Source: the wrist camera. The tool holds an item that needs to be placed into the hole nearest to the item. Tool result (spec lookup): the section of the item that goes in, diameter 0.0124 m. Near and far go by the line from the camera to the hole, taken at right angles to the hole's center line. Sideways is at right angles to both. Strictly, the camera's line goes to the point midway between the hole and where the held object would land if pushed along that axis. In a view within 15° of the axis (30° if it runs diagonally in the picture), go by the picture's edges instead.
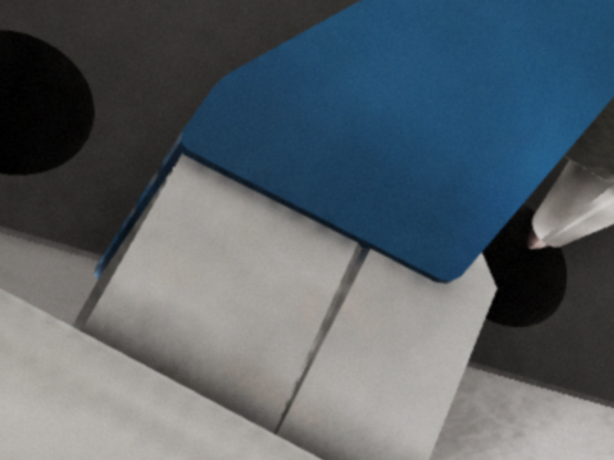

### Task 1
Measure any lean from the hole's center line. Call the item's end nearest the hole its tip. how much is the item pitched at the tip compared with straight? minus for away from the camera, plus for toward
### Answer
+3°
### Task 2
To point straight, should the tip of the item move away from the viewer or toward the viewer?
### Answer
away
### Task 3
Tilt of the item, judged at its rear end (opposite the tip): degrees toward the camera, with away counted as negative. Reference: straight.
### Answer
-3°
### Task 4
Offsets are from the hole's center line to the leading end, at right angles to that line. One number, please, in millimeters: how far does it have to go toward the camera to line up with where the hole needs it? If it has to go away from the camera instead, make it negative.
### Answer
-2.9 mm
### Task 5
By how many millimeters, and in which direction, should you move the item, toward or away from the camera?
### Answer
2.9 mm away from the camera
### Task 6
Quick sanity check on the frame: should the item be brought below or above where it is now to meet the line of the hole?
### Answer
Above
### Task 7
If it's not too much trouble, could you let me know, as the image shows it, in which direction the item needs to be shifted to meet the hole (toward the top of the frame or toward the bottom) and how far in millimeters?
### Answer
Toward the top of the frame, 0.7 mm
